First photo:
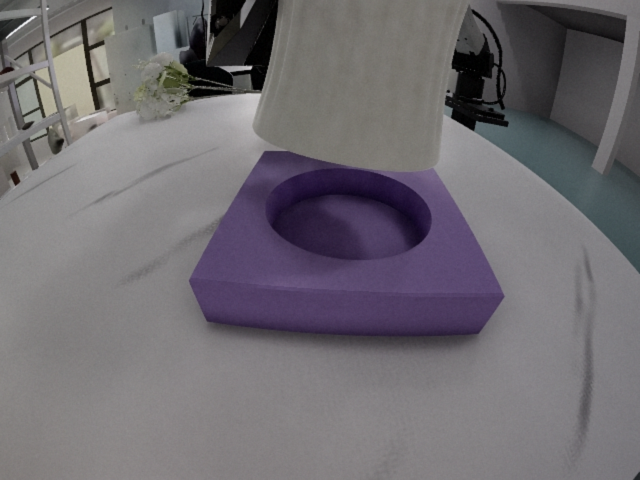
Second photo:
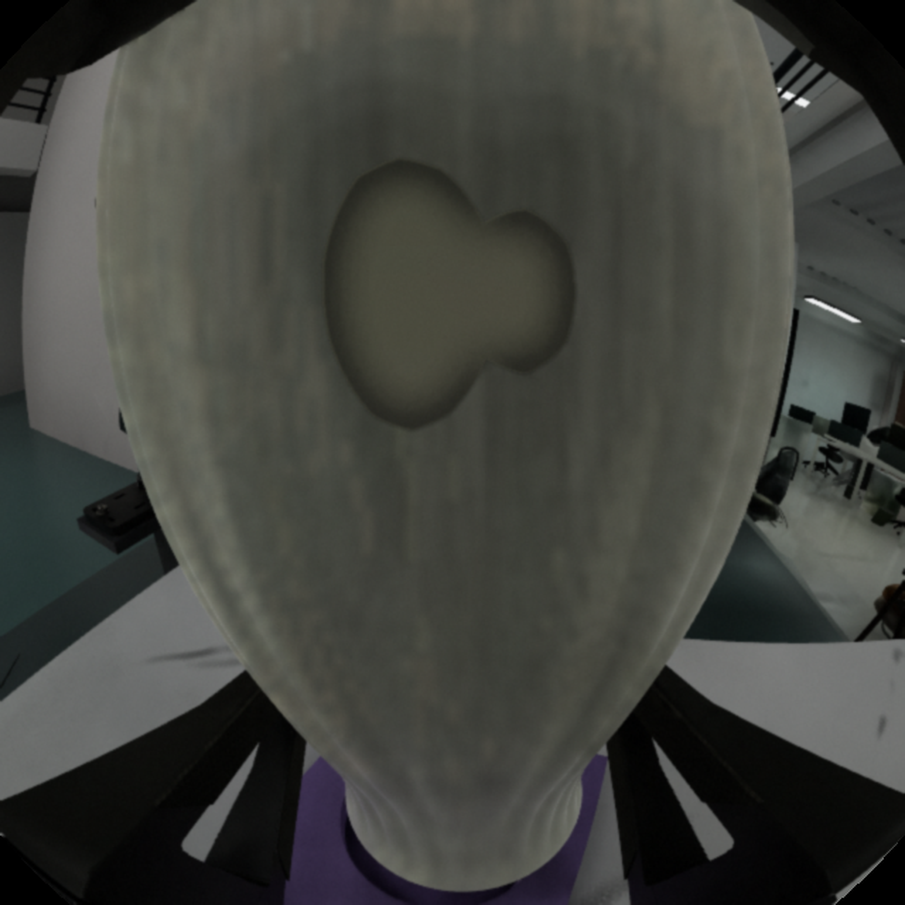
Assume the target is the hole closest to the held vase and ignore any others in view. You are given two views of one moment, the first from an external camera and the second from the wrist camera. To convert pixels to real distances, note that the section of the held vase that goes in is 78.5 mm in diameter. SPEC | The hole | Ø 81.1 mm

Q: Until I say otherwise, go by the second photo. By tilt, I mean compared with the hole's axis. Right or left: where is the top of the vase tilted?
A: left
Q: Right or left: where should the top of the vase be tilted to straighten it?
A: right
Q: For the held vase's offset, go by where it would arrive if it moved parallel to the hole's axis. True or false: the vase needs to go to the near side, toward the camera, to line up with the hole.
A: True
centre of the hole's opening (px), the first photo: (349, 202)
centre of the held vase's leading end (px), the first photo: (347, 134)
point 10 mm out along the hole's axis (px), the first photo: (351, 184)
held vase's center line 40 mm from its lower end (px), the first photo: (364, 41)
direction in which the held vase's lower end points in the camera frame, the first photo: [-0.14, 0.80, 0.59]
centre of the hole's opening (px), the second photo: (443, 818)
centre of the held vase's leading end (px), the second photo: (463, 787)
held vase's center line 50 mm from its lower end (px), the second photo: (461, 709)
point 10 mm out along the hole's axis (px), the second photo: (445, 811)
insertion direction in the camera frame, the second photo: [-0.09, 0.94, 0.33]
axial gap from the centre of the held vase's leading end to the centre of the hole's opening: 35 mm
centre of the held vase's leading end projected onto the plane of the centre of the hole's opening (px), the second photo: (453, 818)
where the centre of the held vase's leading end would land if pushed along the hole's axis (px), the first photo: (342, 204)
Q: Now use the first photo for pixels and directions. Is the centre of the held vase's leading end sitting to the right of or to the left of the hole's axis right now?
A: left
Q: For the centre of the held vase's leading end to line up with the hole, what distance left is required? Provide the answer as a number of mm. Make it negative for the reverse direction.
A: -3
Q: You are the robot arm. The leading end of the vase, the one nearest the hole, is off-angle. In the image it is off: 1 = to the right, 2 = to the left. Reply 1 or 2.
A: 2
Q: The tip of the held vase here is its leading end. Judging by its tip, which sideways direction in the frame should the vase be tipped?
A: Right
